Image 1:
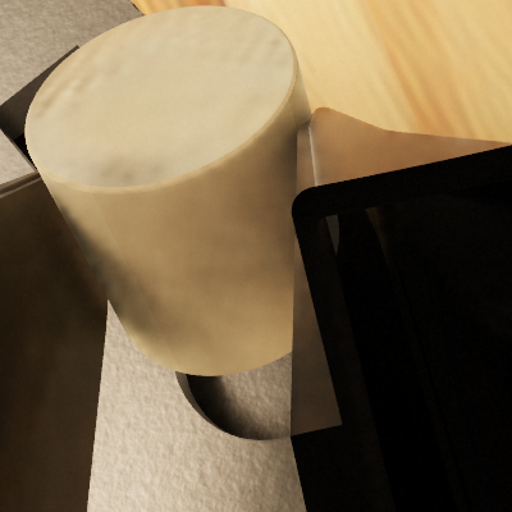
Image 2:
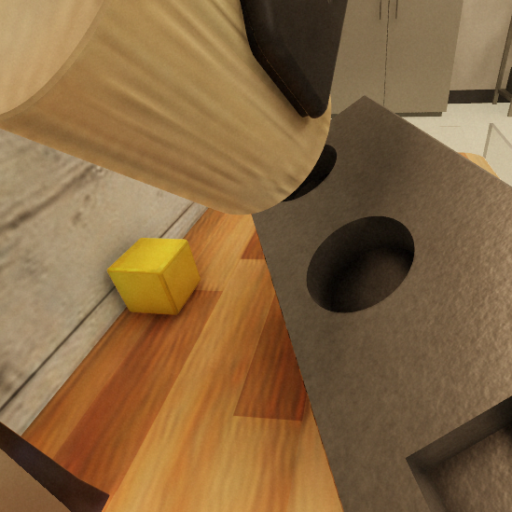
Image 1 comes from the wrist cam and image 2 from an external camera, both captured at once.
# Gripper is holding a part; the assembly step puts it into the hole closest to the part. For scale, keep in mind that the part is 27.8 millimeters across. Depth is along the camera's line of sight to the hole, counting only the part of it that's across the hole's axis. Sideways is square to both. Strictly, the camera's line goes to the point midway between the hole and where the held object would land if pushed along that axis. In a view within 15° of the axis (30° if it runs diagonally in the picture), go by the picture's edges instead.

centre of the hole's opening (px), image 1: [261, 345]
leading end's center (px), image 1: [231, 276]
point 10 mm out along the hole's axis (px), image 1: [256, 336]
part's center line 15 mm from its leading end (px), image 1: [197, 189]
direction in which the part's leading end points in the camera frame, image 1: [0.24, 0.73, 0.64]
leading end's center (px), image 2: [252, 130]
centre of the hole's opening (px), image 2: [356, 260]
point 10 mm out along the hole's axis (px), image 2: [338, 234]
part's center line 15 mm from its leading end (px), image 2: [175, 69]
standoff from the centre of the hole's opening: 39.8 mm
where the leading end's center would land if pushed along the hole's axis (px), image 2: [356, 270]
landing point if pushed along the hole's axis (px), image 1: [257, 327]
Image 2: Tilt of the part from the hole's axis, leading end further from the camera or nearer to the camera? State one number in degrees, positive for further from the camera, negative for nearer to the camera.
27
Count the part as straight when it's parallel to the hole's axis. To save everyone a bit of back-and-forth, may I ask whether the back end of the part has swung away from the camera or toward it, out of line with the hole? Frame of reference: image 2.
Toward
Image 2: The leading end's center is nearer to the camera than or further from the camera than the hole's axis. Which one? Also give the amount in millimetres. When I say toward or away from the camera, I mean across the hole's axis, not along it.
2.5 mm nearer
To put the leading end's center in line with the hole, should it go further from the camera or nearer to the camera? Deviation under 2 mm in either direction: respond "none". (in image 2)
further
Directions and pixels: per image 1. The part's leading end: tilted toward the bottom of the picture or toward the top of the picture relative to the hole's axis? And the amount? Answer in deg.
27° down
